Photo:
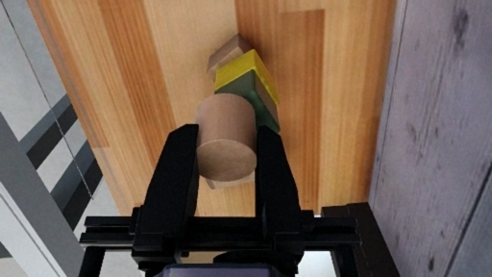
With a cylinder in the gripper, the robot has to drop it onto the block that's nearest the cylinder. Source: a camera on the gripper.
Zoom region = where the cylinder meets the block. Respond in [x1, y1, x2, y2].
[120, 20, 320, 220]
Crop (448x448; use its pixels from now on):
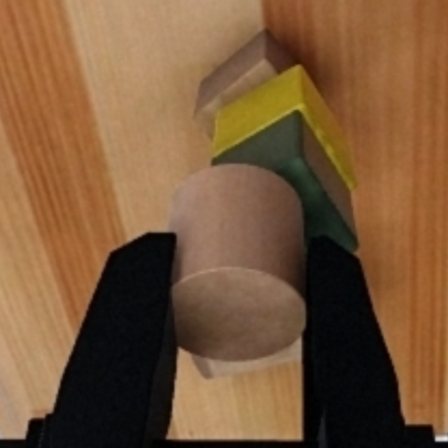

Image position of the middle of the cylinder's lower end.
[236, 214]

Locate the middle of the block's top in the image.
[282, 233]

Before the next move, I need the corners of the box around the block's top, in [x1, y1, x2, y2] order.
[198, 157, 362, 299]

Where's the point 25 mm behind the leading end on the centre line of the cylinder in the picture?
[233, 304]

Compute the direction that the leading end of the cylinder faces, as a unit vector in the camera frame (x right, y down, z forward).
[-0.02, -0.74, 0.67]

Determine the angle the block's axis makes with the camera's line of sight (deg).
32°

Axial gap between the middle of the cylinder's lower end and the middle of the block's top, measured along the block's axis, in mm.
4.7 mm

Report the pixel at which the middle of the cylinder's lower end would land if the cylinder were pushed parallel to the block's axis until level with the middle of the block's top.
[237, 203]

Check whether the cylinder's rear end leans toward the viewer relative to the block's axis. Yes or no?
no

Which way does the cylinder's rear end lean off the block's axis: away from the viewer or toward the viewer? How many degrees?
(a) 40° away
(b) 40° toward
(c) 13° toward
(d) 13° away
d

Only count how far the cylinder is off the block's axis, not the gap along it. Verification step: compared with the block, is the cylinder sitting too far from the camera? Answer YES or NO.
NO

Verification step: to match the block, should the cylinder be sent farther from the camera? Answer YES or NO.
YES
